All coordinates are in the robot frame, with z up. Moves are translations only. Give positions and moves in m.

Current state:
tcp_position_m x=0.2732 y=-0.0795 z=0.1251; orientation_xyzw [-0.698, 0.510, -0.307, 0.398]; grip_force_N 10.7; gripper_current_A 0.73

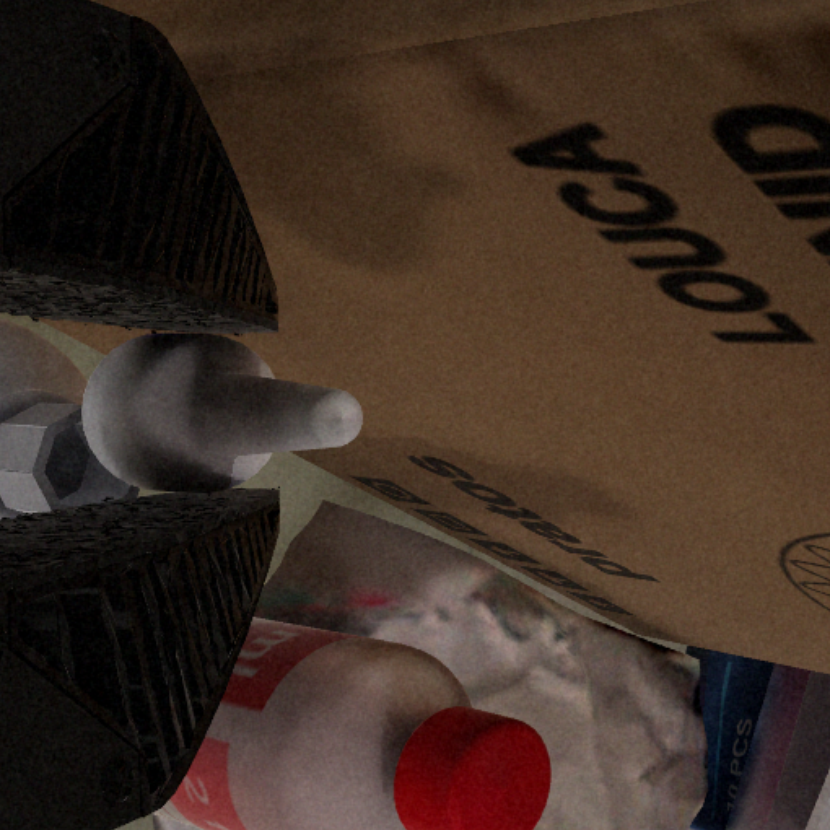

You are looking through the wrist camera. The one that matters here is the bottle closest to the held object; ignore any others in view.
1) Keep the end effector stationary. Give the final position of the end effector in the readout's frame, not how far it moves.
x=0.2732 y=-0.0795 z=0.1251

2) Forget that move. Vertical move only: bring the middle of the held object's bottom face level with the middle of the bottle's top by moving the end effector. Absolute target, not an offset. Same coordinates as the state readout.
x=0.2732 y=-0.0795 z=0.1194
